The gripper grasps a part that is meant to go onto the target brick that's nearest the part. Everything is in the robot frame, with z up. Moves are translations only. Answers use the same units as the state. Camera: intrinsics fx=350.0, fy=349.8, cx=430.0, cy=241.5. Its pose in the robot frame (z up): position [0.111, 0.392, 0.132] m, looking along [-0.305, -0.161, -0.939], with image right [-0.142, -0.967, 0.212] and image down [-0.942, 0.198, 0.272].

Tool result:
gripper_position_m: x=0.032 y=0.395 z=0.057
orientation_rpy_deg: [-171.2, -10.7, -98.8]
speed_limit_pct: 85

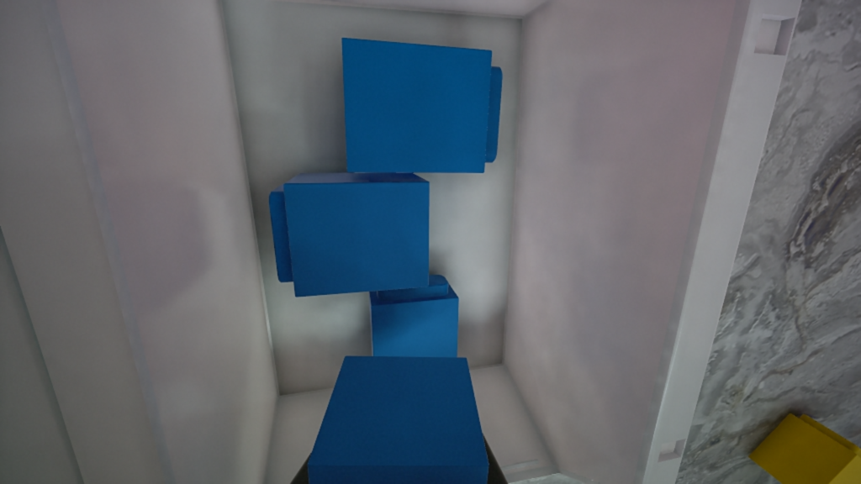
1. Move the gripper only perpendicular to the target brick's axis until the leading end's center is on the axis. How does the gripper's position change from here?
x=-0.002 y=-0.009 z=0.000

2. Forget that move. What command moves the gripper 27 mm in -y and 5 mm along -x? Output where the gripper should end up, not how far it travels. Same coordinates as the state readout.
x=0.027 y=0.368 z=0.057
